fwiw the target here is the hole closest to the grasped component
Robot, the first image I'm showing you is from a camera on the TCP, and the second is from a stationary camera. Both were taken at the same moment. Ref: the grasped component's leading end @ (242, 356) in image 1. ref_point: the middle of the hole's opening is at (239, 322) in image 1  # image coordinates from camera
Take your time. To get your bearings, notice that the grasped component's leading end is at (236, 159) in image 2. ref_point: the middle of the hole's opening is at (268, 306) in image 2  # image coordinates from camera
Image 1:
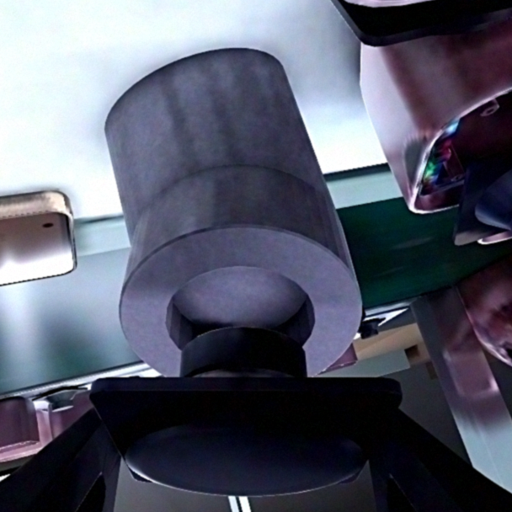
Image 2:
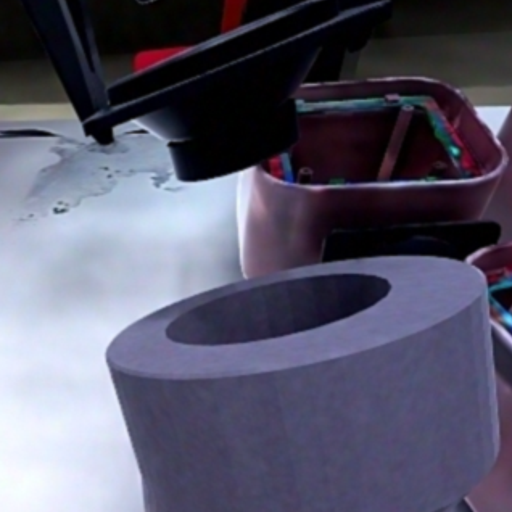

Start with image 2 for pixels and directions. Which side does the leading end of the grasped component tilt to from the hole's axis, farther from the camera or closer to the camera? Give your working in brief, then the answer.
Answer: If it were straight, the grasped component would be seen about 91° from end-on
It's seen about 79° from end-on
Its tail end leans 91 - 79 = 12° closer to the camera, so its leading end points farther from the camera
Answer: farther

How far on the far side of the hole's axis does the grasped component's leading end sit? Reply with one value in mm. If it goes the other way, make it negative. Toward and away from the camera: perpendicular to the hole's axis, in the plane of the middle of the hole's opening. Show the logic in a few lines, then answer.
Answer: Image 2: leading end at (236, 159), hole at (268, 306)
Image 1: leading end at (242, 356), hole at (239, 322)
Let g be the gap along the axis, d the offset away from image 2's camera, and s the offset to the right in image 2
s ≈ -0.5 mm
In image 2 it looks 34.4 mm out along the axis: 0.97 g + 0.25 d = 34.4
In image 1 it looks 7.6 mm out along the axis: 0.73 g - 0.68 d + 0.03 s = 7.6
Solving: g = 30.0 mm, d = 21.0 mm
Answer: 21.0
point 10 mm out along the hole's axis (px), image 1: (240, 349)
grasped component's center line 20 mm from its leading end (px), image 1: (243, 446)
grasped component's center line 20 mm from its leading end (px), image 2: (215, 64)
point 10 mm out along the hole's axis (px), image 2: (258, 259)
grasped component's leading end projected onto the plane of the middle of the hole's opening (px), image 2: (261, 286)
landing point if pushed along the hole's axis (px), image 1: (240, 268)

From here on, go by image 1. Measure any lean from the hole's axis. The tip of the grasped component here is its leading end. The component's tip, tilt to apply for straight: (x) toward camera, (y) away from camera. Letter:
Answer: y

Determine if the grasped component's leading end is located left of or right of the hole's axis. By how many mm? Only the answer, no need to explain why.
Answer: right, 0.5 mm
